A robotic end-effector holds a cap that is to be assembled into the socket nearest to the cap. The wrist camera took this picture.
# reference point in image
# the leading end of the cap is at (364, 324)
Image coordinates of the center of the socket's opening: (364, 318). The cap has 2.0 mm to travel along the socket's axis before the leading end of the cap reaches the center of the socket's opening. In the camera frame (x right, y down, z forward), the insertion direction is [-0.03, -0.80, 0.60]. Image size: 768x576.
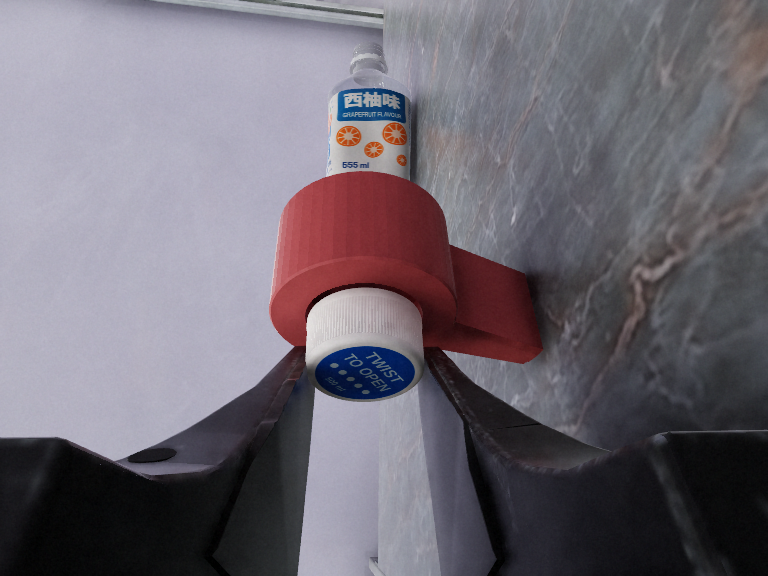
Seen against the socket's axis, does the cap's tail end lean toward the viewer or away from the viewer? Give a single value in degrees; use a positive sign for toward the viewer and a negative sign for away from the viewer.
4.2

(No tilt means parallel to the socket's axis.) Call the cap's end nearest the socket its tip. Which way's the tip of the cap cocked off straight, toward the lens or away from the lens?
Away
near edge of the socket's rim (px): (363, 283)
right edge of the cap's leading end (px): (421, 323)
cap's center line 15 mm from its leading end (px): (365, 372)
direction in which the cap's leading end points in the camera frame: [-0.03, -0.76, 0.65]
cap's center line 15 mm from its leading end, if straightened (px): (365, 374)
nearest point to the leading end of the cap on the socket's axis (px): (364, 324)
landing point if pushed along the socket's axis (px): (364, 318)
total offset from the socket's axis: 0.2 mm
